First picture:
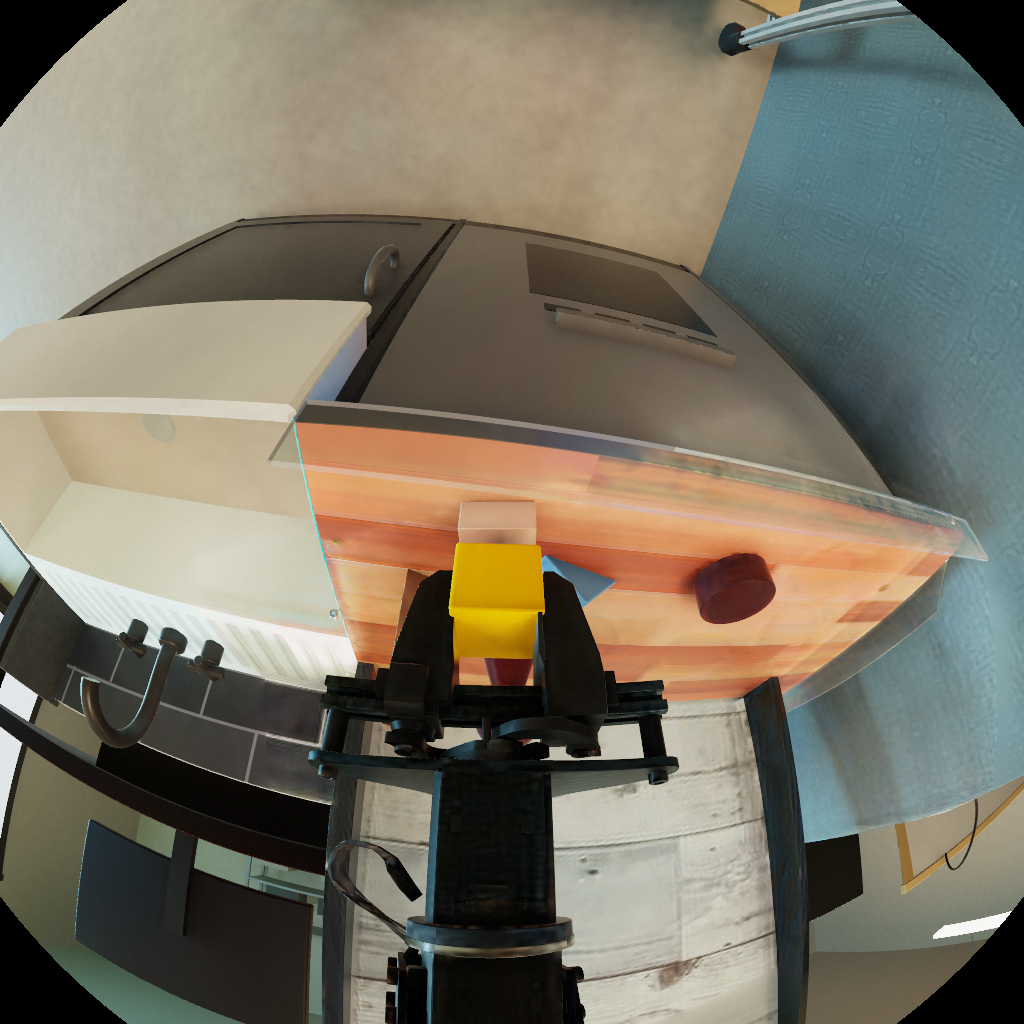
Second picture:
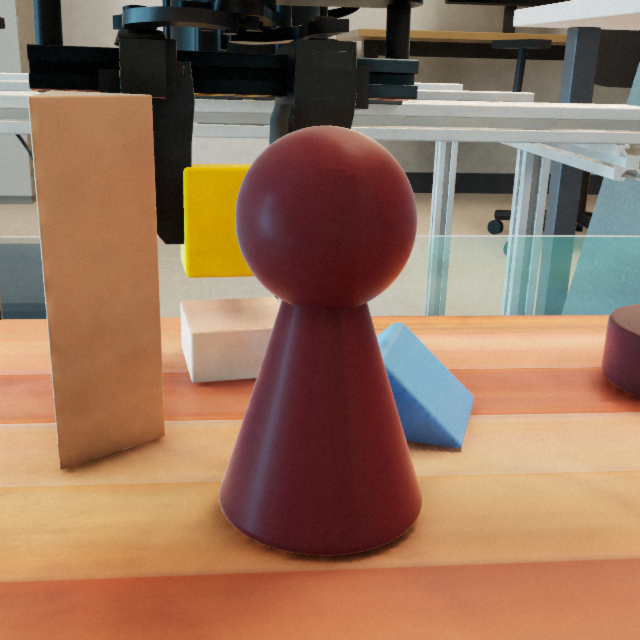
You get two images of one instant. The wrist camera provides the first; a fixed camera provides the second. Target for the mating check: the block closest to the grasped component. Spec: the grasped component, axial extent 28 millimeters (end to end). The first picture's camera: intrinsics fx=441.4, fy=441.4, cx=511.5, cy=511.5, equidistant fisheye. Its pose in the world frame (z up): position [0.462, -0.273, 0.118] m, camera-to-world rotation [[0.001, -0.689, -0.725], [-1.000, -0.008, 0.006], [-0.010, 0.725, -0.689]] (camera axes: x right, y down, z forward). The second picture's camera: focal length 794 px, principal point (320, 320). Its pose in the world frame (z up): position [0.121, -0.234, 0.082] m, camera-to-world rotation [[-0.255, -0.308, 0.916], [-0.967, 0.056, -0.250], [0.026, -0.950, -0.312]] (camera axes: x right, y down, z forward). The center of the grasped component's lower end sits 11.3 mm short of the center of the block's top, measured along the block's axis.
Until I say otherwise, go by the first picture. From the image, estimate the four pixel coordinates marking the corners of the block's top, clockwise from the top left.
(456, 528), (537, 529), (533, 575), (463, 574)
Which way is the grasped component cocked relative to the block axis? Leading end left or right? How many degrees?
left, 0.4 degrees
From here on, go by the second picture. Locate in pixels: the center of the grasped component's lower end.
(234, 268)
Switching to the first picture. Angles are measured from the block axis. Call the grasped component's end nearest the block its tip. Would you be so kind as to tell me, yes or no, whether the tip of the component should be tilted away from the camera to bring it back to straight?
No
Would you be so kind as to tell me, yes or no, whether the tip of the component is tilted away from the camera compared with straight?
Yes
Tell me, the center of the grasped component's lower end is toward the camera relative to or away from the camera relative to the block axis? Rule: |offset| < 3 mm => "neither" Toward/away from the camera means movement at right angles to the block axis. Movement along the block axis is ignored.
toward
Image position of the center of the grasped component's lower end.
(497, 570)
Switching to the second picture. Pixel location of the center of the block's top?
(236, 312)
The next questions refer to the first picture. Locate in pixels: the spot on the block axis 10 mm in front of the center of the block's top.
(497, 575)
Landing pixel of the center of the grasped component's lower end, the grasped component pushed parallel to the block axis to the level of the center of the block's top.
(498, 545)
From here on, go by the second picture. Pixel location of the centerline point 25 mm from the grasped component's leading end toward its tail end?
(233, 177)
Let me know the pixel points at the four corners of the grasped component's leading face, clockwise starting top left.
(180, 262), (276, 260), (293, 276), (186, 278)
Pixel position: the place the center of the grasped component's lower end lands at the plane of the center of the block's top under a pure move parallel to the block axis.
(235, 307)
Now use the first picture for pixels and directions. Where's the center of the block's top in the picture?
(497, 553)
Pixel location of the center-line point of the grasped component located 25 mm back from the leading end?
(496, 628)
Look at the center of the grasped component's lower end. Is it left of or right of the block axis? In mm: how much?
0 mm
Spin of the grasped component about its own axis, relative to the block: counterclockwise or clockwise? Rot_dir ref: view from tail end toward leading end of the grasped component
clockwise
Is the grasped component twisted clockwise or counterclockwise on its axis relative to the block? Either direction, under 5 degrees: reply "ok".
ok
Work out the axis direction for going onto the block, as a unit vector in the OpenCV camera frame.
[0.01, -0.73, 0.69]
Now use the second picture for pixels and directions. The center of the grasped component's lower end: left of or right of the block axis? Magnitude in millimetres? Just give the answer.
0 mm
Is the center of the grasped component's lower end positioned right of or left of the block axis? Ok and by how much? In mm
0 mm
